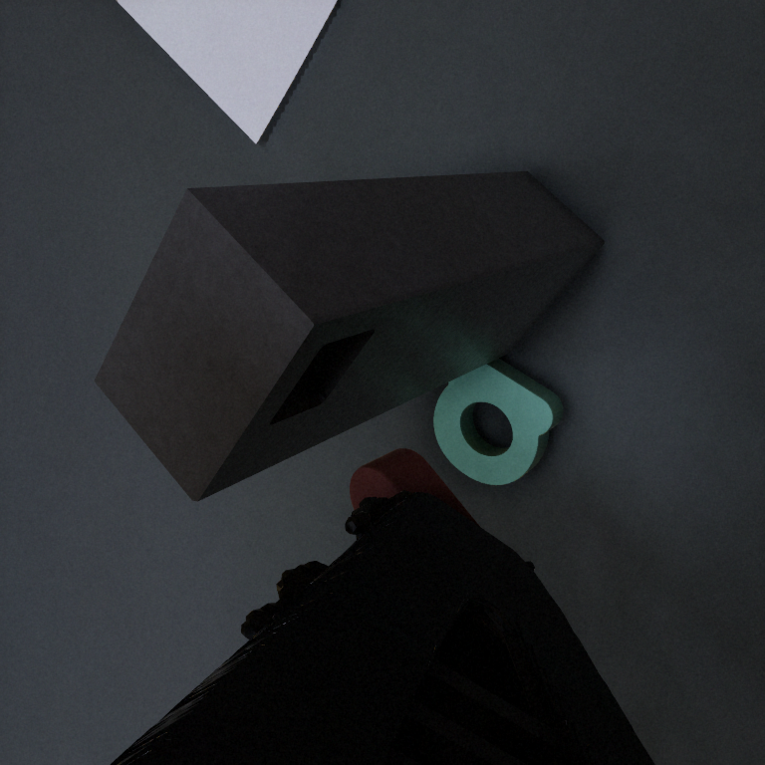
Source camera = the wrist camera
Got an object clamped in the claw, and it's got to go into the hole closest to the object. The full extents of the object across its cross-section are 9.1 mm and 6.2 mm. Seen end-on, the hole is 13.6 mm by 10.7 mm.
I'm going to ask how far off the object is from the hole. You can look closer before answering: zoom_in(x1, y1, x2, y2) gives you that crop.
zoom_in(190, 270, 440, 520)
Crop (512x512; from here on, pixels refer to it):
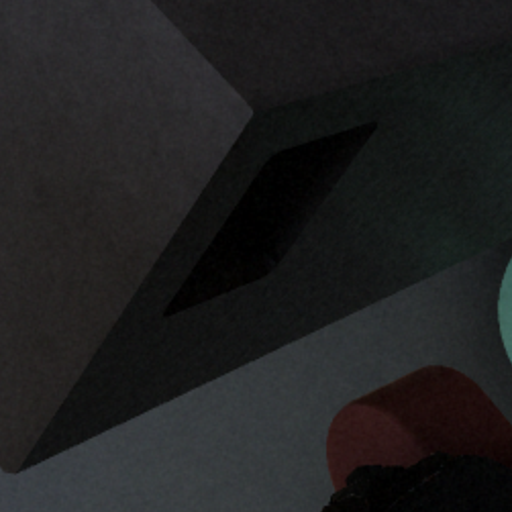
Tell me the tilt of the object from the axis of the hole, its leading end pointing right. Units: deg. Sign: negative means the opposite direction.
4
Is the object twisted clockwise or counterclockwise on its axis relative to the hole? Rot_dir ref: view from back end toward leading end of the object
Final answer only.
Counterclockwise
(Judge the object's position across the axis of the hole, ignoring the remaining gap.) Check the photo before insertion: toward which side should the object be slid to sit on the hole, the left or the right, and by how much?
The right, 2.6 mm
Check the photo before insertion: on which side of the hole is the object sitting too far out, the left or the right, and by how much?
The left, 2.6 mm
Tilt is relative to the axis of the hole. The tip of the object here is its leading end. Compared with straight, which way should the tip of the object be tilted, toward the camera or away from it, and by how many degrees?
Toward the camera, 6°
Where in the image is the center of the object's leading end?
(371, 397)
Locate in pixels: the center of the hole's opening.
(271, 219)
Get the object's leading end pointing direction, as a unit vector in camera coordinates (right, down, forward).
[-0.60, -0.72, 0.35]
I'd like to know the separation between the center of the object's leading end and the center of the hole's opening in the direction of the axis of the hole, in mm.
11.5 mm
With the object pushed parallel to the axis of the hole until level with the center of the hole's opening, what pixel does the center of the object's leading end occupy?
(237, 249)
